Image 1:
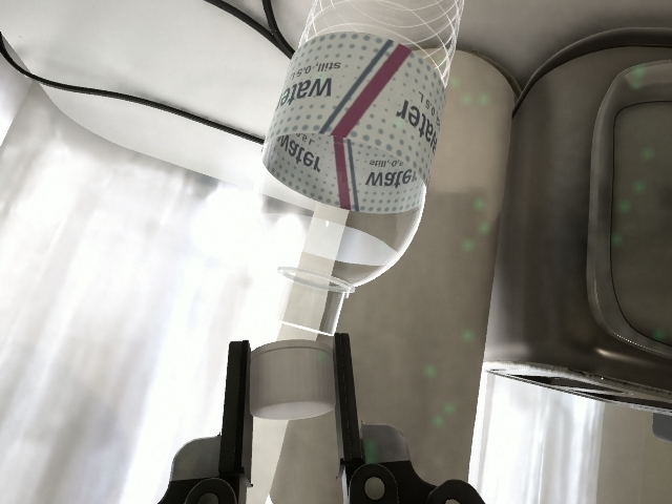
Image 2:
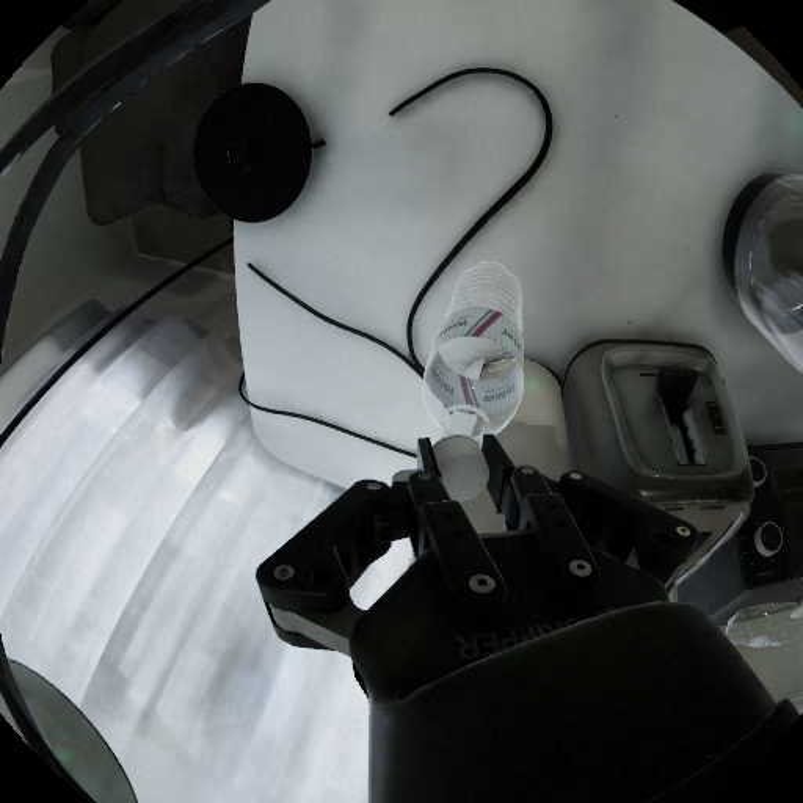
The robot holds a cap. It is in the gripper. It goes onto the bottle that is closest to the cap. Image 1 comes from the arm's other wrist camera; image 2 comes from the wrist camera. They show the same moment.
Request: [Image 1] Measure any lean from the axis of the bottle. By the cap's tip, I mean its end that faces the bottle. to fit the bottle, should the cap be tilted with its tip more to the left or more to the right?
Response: right
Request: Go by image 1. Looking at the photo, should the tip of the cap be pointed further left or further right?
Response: It should be pointed further right.
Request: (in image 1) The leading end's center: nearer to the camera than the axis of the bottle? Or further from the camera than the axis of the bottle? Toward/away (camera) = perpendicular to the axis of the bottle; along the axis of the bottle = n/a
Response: nearer
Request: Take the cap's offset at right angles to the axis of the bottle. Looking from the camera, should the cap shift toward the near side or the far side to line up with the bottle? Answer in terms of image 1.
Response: Far side
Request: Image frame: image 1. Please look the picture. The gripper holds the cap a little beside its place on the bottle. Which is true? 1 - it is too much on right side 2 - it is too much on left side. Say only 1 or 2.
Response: 2
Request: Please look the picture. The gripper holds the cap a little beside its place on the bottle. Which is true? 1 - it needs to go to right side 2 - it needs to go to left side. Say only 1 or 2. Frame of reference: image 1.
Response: 1
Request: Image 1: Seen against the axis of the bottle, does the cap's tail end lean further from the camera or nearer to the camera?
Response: nearer
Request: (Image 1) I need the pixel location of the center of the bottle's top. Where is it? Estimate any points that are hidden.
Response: (302, 328)
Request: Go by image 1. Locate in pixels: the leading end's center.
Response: (291, 354)
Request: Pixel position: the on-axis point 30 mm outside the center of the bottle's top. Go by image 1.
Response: (278, 417)
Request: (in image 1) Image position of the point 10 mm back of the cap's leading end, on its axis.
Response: (292, 385)
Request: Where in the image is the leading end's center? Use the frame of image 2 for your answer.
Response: (454, 458)
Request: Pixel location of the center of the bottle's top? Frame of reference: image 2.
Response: (459, 447)
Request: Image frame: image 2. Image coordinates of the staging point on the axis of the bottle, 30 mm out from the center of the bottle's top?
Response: (448, 496)
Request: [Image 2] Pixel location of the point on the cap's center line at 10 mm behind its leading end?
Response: (458, 469)
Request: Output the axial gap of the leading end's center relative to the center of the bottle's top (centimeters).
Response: 0.95
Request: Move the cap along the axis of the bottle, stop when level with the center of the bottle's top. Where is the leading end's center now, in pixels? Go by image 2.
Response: (457, 444)
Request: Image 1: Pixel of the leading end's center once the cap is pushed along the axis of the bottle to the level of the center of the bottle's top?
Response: (299, 326)
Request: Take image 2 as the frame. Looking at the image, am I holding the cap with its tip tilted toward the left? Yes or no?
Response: Yes
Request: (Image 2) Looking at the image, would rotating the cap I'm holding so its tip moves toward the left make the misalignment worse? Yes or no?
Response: Yes
